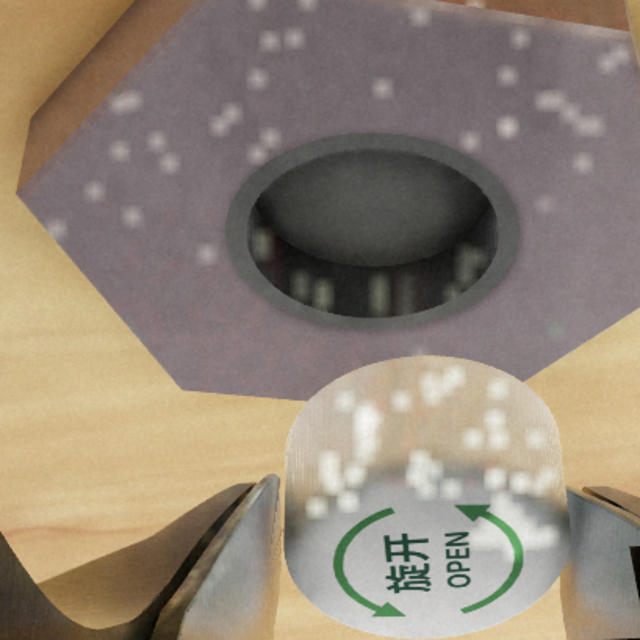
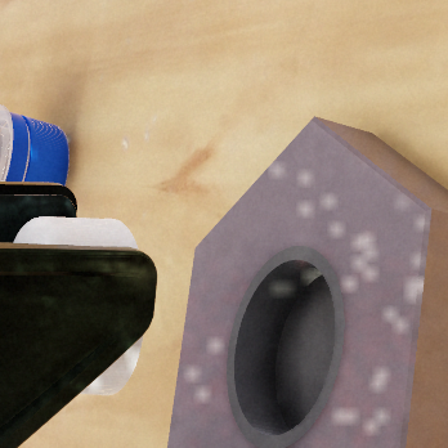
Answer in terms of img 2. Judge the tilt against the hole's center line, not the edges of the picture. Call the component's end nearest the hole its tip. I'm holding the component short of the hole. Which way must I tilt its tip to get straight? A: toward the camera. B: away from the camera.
B

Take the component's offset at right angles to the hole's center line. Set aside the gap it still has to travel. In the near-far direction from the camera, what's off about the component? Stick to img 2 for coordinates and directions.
It's too far from the camera.

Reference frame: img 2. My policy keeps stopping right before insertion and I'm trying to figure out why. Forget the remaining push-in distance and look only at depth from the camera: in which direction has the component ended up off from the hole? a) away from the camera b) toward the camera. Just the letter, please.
a

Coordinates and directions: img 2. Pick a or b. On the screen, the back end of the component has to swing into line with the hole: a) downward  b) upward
b
